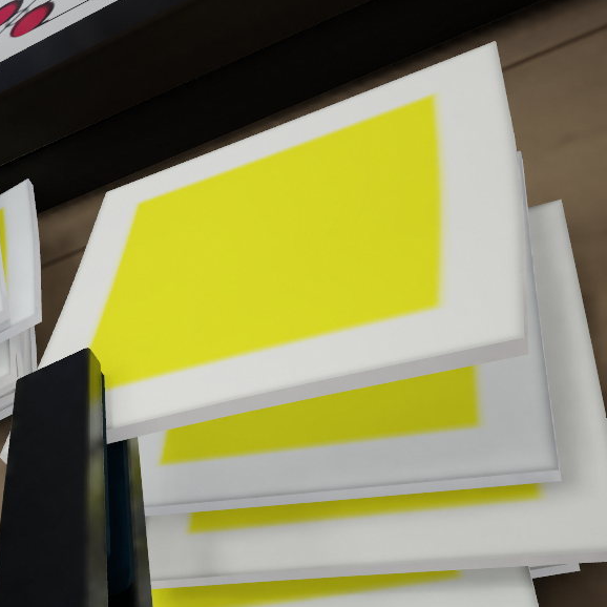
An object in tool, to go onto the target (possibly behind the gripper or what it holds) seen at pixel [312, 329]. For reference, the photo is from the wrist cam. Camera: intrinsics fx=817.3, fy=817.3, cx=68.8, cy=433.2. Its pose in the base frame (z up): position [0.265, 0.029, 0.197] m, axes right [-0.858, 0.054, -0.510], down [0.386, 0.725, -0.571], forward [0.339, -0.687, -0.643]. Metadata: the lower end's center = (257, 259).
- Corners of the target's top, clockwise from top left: (167, 246), (522, 146), (559, 471), (104, 512)
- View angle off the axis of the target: 47°
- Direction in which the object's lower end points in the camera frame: [0.51, 0.63, 0.59]
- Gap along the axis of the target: 33 mm
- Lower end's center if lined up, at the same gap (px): (269, 240)
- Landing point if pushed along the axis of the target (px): (302, 347)

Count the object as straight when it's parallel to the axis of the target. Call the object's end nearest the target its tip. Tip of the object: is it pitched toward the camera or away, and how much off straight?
Toward, 5°

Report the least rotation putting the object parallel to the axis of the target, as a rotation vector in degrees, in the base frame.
[-5, 0, 0]

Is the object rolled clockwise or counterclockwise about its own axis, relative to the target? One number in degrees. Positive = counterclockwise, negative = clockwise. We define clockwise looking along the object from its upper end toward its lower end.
3

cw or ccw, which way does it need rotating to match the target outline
cw

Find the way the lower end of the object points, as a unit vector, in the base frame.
[0.01, 0.08, -1.00]

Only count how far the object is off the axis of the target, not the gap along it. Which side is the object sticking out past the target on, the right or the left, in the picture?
left

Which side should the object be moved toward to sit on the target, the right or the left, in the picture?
right

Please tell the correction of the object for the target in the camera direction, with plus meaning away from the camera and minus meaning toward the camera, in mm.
+4 mm

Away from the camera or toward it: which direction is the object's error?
Toward the camera.

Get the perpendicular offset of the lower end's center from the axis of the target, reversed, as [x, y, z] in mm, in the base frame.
[-4.0, -4.7, 0.0]

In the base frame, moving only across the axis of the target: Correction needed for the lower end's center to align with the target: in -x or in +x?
-x
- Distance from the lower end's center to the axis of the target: 6 mm
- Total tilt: 5°
